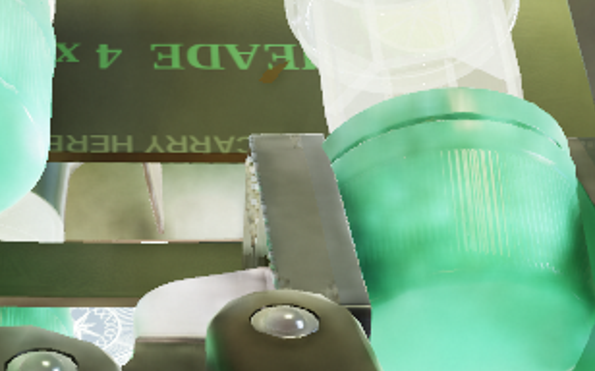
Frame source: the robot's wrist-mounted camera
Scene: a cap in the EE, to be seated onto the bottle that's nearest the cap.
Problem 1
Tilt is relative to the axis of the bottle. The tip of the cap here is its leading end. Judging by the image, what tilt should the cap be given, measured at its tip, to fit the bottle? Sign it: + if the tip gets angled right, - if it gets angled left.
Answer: -2°
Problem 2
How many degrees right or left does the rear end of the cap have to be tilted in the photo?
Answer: 2° right.
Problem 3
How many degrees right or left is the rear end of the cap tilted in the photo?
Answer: 2° left.
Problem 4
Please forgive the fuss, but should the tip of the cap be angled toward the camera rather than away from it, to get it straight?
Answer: No
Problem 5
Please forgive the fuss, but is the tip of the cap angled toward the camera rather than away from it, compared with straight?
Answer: Yes
